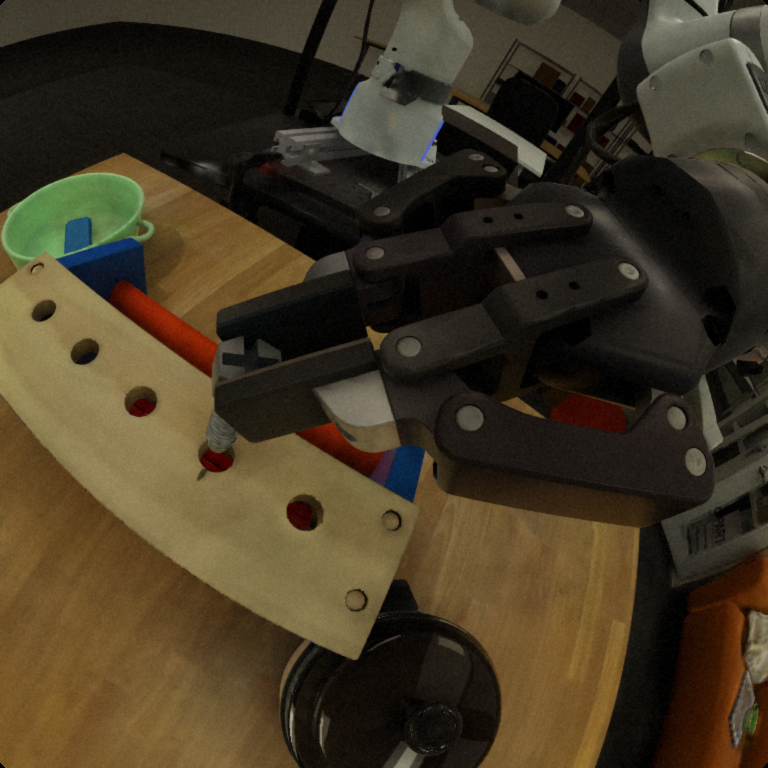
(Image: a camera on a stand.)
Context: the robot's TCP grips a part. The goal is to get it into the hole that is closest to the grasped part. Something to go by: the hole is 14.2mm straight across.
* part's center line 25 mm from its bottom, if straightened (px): (217, 411)
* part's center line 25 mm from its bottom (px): (230, 411)
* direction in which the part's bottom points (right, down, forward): [-0.52, 0.53, 0.67]
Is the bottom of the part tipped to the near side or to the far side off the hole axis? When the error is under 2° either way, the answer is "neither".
neither
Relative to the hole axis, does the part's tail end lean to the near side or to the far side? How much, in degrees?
1° to the far side
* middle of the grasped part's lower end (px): (217, 444)
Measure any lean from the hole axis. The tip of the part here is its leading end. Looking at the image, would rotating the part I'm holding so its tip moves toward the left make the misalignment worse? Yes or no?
Yes
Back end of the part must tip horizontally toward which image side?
Left
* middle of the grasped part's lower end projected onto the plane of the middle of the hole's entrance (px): (217, 455)
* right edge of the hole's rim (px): (234, 454)
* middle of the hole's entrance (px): (216, 454)
